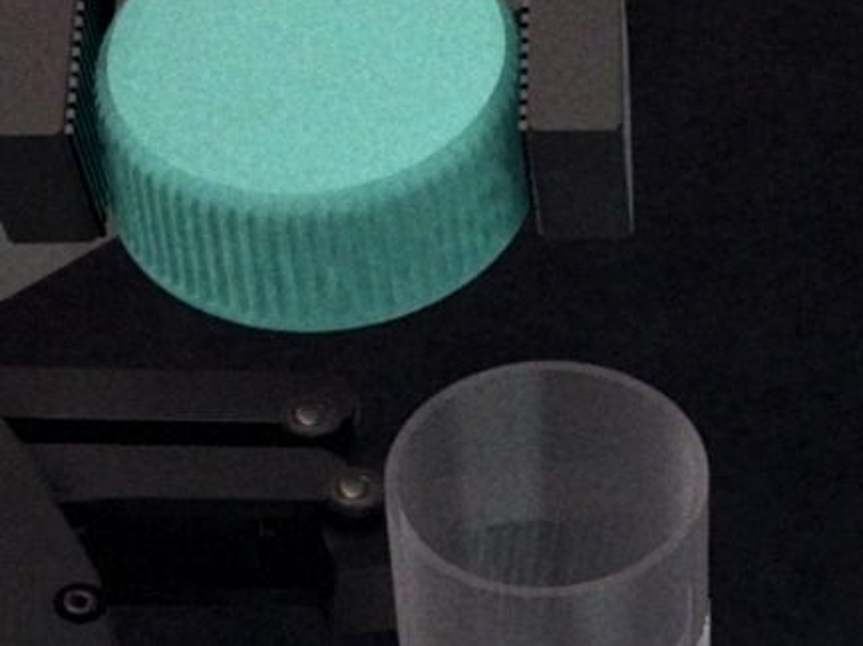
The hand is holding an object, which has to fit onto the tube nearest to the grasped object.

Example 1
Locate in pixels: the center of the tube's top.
(546, 474)
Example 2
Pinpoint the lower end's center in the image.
(324, 174)
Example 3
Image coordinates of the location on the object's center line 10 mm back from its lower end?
(311, 84)
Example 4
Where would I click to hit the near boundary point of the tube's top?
(559, 597)
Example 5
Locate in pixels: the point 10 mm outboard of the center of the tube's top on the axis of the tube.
(542, 394)
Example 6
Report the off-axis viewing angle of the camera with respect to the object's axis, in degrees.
44
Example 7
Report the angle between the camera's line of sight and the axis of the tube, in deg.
43
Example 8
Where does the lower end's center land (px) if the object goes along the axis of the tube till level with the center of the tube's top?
(356, 457)
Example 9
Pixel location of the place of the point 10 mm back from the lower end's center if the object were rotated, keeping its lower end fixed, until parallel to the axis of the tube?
(314, 79)
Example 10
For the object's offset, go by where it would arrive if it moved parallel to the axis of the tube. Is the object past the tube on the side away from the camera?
Yes
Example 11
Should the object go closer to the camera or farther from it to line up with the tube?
Closer
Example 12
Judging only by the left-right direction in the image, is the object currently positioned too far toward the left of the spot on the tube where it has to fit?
Yes
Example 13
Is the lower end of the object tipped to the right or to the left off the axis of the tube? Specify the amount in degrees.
1 degree right
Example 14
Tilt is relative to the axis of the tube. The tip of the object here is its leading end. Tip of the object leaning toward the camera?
No
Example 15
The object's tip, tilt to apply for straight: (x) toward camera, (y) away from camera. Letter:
x
